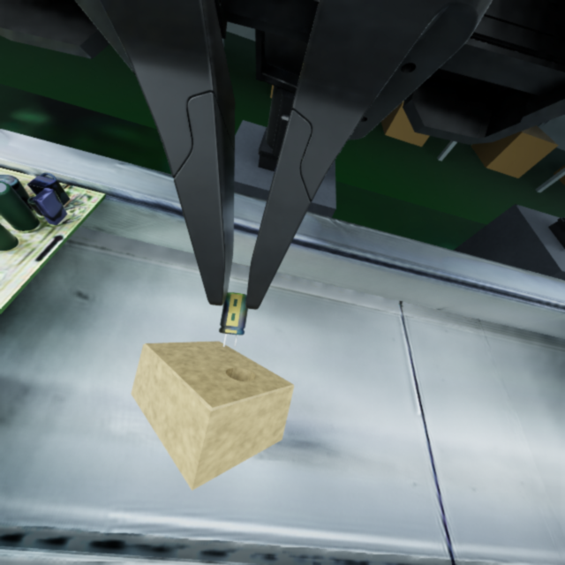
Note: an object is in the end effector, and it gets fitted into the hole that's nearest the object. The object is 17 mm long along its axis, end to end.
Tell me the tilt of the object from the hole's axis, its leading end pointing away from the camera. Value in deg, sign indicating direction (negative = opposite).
-12
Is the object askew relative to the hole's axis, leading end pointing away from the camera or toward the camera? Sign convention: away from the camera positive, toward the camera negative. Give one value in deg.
-12
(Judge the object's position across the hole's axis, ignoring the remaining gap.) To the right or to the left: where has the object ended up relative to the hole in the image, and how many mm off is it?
To the left, 5.7 mm
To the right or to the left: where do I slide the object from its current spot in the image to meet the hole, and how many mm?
To the right, 5.7 mm
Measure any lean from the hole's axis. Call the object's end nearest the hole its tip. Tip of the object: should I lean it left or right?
Left.
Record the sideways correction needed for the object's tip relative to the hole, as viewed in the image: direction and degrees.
Left, 5°
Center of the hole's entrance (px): (241, 374)
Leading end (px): (229, 347)
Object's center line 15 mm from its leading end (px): (236, 301)
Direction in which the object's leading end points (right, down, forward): [-0.11, 0.97, -0.22]
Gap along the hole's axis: 7.9 mm
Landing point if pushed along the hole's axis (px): (223, 371)
